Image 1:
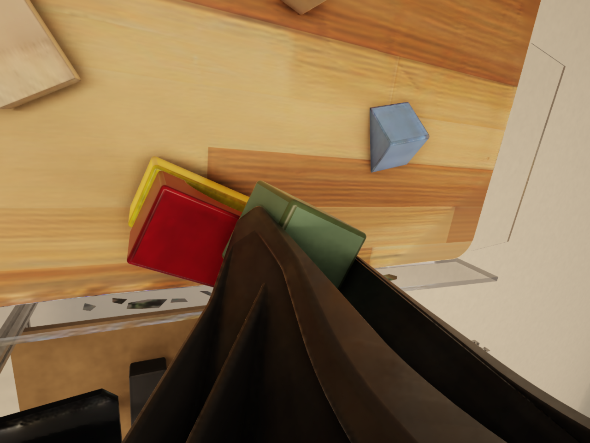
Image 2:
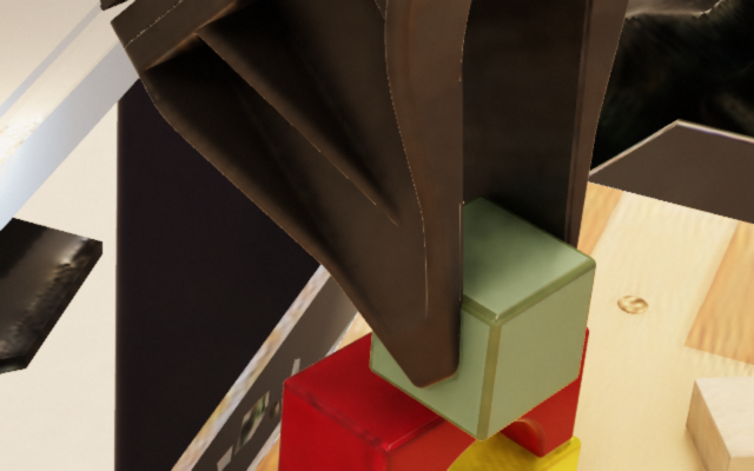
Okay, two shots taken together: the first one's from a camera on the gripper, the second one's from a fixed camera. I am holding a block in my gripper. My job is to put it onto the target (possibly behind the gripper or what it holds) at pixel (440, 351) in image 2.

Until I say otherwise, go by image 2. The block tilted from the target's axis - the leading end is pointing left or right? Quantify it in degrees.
0°

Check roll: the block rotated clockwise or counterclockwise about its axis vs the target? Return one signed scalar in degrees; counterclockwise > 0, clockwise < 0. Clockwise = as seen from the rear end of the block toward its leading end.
0

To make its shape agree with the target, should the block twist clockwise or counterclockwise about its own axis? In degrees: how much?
0°

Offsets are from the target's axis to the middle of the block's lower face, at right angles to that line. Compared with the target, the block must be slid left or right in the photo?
Left

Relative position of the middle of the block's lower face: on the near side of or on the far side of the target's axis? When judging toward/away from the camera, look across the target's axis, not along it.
Near side
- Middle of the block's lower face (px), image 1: (273, 231)
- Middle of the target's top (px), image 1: (227, 253)
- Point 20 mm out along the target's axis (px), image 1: (242, 278)
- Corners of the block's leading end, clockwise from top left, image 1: (257, 178), (322, 209), (287, 277), (219, 255)
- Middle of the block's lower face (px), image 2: (473, 375)
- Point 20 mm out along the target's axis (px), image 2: (450, 269)
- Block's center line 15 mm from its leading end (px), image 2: (481, 313)
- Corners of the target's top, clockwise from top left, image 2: (279, 378), (485, 263), (593, 326), (389, 452)
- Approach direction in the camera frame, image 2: [-0.08, 0.83, 0.55]
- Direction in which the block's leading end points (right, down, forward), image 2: [-0.07, 0.82, 0.57]
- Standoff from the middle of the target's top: 7.6 mm
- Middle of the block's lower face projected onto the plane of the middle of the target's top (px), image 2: (469, 406)
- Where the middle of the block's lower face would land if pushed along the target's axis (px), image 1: (266, 225)
